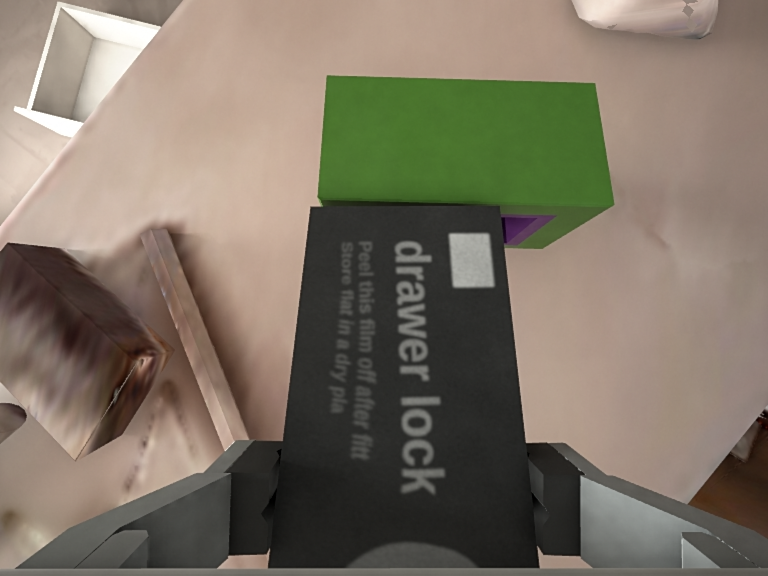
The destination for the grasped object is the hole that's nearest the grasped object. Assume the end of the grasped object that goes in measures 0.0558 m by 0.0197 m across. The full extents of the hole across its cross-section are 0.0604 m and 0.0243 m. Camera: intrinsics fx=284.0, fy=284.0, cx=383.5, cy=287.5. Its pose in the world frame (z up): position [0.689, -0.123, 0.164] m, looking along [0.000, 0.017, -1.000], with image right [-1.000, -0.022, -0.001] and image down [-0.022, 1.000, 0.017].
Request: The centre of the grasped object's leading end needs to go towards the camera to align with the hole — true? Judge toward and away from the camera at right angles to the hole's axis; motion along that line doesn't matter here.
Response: No

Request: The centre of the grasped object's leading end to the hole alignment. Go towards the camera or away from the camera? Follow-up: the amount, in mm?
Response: Away, 20.9 mm

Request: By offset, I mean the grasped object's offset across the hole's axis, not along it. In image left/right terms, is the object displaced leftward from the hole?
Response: Yes

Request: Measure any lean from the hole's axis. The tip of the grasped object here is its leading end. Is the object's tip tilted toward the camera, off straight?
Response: Yes.

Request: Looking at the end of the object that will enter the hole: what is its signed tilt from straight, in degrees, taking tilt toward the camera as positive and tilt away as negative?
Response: 2°

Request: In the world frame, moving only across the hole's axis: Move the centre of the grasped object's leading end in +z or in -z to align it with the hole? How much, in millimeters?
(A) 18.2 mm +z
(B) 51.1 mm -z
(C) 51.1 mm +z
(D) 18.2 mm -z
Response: D

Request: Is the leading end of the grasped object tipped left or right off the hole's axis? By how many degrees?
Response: 0°

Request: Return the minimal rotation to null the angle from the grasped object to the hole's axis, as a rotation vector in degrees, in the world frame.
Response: [2, 0, -1]

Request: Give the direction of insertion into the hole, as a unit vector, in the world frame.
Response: [0.00, -0.97, -0.22]

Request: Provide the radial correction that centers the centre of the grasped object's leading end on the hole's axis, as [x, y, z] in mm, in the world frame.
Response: [-16.4, 4.2, -18.2]

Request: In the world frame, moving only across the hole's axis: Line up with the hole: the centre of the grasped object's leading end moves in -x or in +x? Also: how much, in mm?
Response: -x, 16.4 mm
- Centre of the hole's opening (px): (442, 230)
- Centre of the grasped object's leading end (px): (402, 218)
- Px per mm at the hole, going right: 2.7
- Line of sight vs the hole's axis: 67°
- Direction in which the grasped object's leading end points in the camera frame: [0.01, -0.98, 0.18]
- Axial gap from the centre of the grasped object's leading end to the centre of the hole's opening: 4.5 mm
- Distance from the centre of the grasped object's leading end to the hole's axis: 24.9 mm
